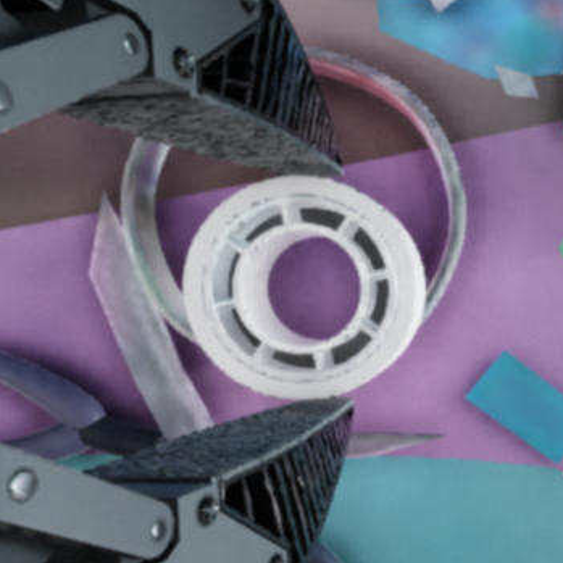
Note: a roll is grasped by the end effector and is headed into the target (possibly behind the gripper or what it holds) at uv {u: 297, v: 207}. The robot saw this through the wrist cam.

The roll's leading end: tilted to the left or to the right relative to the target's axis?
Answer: right
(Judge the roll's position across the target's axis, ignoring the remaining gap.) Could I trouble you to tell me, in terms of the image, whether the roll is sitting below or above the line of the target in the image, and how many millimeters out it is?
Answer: Below, 21.3 mm
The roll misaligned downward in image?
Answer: Yes
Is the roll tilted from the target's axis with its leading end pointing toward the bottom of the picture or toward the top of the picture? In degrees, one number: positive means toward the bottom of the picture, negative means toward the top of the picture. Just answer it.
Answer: 0
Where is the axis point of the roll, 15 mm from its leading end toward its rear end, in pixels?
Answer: [307, 288]
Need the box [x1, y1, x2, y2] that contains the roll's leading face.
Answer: [214, 186, 425, 389]
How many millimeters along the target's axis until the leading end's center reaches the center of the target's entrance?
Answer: Can't tell exactly from nearly end-on: probably 1 to 25 mm. A look from the side would settle it.
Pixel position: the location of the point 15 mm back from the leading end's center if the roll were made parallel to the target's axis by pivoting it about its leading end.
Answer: [310, 288]
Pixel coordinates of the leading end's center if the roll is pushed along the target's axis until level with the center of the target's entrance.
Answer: [327, 288]
